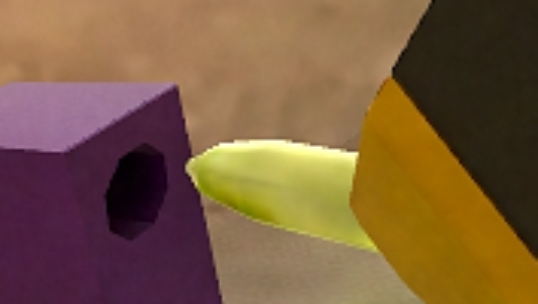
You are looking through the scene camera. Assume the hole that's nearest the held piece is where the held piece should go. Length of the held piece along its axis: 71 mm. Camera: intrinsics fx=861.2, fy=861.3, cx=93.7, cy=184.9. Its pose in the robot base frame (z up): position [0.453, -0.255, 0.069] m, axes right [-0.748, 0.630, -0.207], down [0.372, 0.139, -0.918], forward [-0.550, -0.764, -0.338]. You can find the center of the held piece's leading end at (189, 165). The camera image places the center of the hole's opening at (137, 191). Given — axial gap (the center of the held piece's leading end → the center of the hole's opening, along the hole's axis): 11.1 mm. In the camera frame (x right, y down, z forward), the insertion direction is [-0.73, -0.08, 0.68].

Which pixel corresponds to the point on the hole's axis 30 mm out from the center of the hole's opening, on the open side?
(293, 210)

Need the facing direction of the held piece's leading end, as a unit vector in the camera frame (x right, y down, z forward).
[-0.76, -0.19, 0.62]

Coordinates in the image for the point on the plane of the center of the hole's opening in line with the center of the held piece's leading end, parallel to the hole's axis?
(136, 160)

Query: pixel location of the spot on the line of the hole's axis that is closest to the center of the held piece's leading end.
(190, 197)

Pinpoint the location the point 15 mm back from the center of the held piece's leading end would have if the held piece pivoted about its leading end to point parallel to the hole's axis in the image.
(270, 172)

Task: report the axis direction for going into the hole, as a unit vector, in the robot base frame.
[0.14, -0.99, 0.00]

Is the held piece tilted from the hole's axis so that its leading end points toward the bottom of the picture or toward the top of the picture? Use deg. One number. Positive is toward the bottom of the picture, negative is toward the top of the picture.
-6

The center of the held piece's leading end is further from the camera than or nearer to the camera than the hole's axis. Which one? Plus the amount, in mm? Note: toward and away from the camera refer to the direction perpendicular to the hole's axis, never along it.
1 mm nearer

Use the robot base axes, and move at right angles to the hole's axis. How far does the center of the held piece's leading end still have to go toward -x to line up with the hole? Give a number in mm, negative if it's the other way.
-1

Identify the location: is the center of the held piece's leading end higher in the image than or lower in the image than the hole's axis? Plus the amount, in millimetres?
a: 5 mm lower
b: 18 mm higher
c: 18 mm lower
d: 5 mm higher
d

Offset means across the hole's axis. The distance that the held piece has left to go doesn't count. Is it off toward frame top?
Yes

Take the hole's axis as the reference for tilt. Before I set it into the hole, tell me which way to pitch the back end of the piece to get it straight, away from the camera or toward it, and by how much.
Toward the camera by 4°

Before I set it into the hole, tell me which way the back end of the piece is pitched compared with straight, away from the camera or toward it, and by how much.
Away from the camera by 4°
